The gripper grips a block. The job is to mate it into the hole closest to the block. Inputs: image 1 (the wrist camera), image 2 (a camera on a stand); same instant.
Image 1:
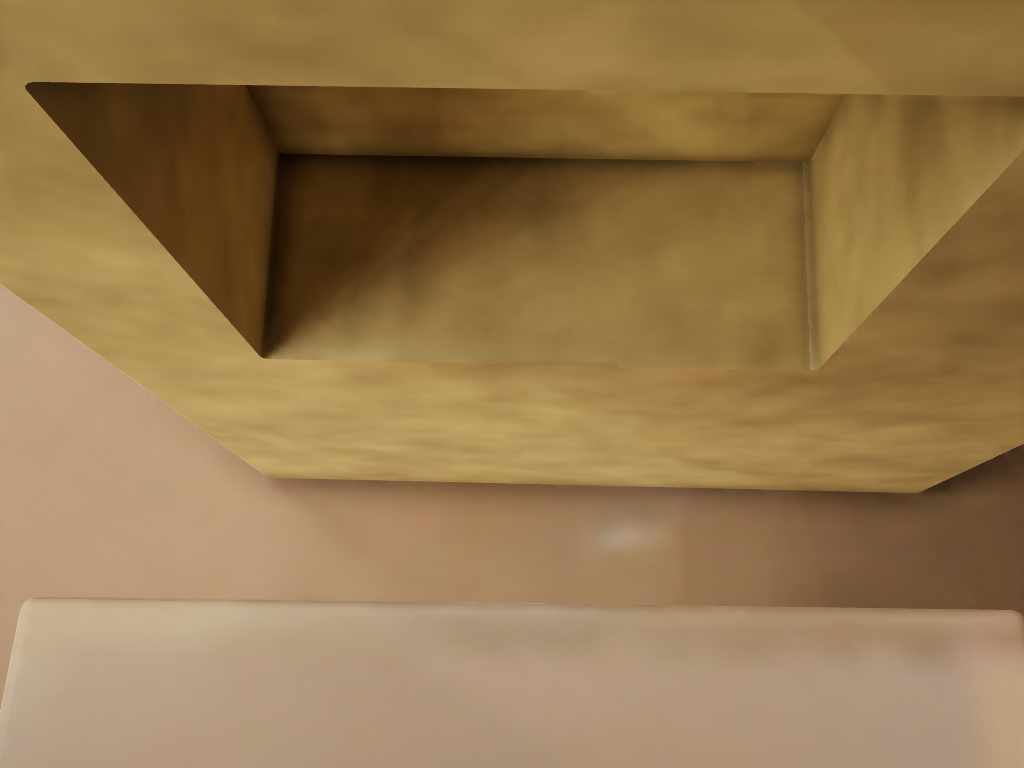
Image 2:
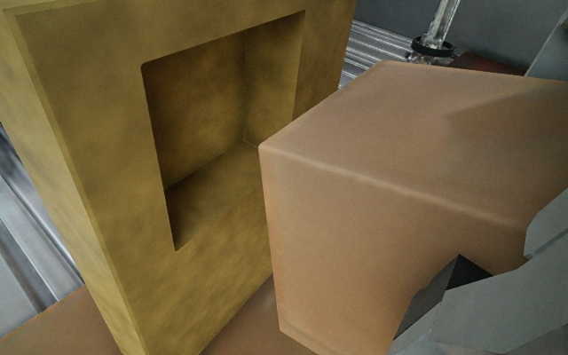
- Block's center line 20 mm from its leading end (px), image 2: [399, 215]
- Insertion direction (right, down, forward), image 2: [-0.81, -0.44, 0.39]
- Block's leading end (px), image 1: [522, 692]
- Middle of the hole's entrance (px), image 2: [240, 131]
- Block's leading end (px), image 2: [330, 191]
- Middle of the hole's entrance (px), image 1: [538, 269]
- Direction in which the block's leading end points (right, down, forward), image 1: [0.02, -0.91, 0.42]
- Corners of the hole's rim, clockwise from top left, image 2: [139, 64], [305, 9], [286, 162], [175, 252]
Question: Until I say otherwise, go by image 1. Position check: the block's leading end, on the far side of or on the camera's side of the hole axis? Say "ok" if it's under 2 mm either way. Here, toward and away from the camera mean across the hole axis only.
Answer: Far side
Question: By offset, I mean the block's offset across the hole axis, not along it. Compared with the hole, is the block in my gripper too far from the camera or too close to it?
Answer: It's too far from the camera.
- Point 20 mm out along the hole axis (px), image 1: [533, 504]
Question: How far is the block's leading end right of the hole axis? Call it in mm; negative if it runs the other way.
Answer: -1
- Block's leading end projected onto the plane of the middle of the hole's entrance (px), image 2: [238, 142]
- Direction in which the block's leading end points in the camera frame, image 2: [-0.82, -0.28, 0.50]
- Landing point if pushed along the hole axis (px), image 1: [531, 284]
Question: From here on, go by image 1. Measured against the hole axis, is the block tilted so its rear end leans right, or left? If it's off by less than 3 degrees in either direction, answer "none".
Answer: none
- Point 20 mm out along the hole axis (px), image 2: [291, 158]
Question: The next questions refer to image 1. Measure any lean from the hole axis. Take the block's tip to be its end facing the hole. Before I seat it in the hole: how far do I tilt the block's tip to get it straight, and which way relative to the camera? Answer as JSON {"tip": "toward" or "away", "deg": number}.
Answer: {"tip": "toward", "deg": 11.1}
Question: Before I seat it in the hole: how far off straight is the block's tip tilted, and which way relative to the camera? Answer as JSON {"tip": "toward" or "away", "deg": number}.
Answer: {"tip": "away", "deg": 11.1}
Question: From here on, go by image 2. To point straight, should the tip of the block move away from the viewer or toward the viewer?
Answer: toward
